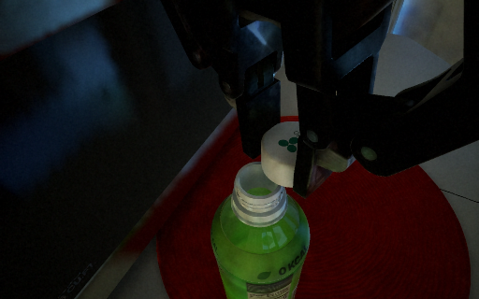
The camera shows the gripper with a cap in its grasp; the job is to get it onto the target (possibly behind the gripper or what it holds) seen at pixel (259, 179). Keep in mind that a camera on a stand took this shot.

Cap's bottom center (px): (290,164)
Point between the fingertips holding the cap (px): (286,162)
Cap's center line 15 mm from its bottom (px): (292,144)
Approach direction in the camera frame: [0.06, 0.68, 0.73]
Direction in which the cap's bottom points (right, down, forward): [0.08, 0.66, 0.75]
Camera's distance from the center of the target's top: 14.8 cm
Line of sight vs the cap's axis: 39 degrees
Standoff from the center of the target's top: 5.5 mm
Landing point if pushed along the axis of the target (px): (289,171)
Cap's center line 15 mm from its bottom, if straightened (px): (292,144)

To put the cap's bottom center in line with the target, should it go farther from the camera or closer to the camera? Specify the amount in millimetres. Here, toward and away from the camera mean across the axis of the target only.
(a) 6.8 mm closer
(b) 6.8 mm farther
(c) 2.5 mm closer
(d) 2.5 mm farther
a

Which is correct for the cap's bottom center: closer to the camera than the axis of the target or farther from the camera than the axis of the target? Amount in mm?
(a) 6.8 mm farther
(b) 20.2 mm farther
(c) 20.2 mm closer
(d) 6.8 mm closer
a
